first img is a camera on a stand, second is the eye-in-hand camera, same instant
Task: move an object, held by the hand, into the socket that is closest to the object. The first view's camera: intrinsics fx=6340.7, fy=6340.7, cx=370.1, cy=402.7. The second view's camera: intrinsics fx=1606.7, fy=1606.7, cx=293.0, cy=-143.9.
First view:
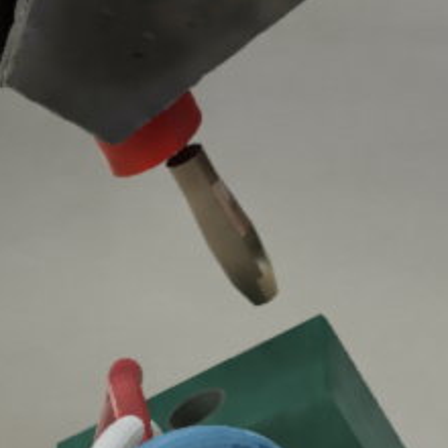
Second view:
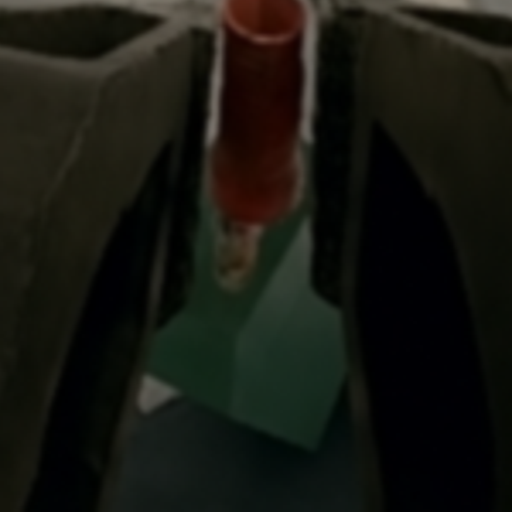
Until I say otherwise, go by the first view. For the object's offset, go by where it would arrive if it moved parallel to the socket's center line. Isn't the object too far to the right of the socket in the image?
Yes

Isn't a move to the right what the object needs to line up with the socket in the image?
No

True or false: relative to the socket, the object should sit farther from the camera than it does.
False

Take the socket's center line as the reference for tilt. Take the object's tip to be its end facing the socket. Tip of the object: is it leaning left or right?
Left.

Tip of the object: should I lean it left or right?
Right.
